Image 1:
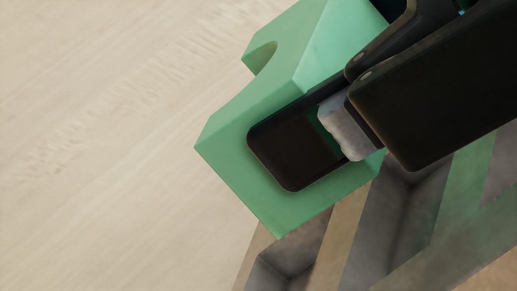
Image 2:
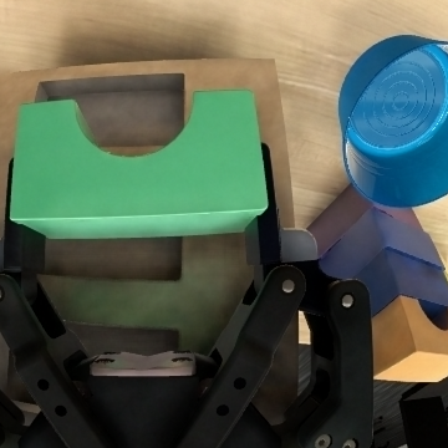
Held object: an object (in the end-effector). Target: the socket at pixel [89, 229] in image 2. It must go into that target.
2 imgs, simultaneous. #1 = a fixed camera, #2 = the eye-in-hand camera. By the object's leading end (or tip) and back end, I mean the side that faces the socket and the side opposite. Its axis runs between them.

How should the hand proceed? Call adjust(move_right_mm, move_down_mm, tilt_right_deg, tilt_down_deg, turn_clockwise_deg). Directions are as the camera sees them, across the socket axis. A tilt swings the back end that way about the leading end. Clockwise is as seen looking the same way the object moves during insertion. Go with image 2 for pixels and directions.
adjust(-25.0, 12.3, -3, -6, 4)
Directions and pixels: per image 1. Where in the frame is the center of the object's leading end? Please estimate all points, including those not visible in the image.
(353, 146)
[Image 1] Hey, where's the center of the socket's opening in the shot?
(402, 199)
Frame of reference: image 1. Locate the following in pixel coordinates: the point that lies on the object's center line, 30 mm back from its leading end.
(288, 72)
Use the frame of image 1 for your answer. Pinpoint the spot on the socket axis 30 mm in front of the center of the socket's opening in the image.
(326, 131)
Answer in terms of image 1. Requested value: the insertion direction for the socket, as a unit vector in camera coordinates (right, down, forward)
[0.73, 0.64, 0.23]
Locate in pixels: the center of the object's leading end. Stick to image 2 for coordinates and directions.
(144, 187)
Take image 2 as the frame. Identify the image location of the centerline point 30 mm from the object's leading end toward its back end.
(134, 160)
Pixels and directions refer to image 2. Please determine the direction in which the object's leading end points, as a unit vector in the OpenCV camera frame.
[0.08, 0.31, 0.95]
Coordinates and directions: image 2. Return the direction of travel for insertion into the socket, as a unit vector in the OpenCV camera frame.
[0.13, 0.40, 0.91]
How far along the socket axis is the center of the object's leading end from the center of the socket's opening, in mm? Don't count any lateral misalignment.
14 mm
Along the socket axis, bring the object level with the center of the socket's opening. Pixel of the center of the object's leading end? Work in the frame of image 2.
(149, 199)
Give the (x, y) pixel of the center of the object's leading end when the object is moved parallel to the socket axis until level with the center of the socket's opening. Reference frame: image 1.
(385, 175)
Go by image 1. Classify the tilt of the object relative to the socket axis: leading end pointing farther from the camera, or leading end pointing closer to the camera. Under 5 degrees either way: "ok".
ok
